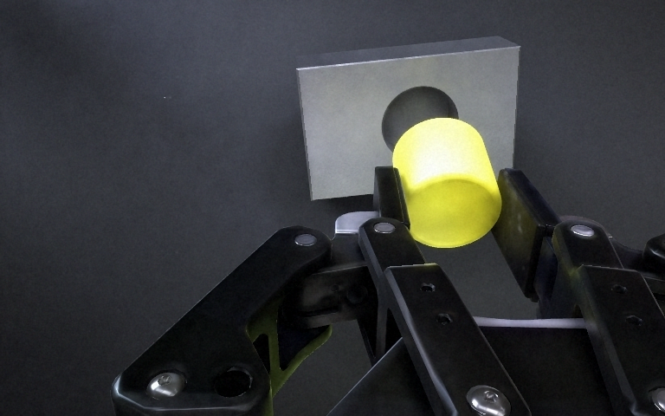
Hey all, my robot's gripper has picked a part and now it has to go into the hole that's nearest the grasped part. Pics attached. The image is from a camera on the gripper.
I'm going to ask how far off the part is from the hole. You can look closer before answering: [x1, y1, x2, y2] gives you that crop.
[330, 30, 560, 260]
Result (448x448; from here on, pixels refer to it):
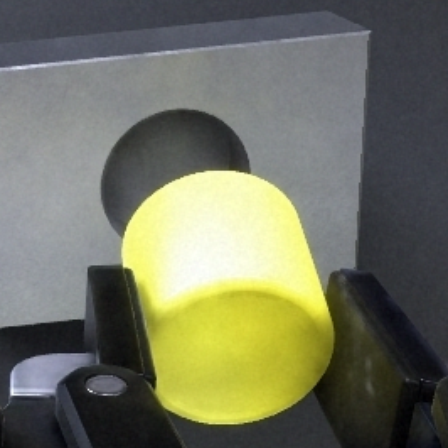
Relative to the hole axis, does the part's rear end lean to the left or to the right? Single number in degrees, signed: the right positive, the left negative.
-5
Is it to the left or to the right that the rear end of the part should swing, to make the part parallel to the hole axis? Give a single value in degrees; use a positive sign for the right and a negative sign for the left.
+5
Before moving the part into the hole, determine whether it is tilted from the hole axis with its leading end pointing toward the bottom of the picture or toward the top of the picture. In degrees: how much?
up, 15 degrees
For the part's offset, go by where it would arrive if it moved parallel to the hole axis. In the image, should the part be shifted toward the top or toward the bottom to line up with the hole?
Toward the bottom
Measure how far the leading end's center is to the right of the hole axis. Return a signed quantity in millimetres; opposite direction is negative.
-4
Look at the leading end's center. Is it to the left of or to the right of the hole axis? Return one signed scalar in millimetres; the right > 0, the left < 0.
-4
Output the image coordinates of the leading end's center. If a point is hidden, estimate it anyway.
[210, 247]
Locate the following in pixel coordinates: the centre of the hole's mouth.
[175, 184]
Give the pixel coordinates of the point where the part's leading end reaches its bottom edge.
[200, 317]
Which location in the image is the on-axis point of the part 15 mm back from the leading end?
[222, 300]
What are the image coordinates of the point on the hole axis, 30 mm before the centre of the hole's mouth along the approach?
[208, 231]
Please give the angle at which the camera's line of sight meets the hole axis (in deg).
21 degrees
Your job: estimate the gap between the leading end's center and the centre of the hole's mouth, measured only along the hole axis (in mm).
46 mm
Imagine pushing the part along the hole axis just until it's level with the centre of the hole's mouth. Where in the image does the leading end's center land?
[160, 172]
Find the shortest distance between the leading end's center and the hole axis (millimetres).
5 mm
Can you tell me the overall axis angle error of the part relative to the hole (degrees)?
15 degrees
